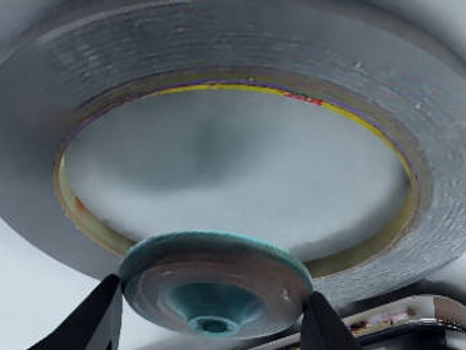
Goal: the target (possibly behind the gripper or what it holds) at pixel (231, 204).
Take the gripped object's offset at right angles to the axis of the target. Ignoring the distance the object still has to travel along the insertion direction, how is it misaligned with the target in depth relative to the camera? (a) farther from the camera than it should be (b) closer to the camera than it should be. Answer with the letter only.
a

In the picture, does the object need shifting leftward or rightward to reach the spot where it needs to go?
It needs shifting rightward.
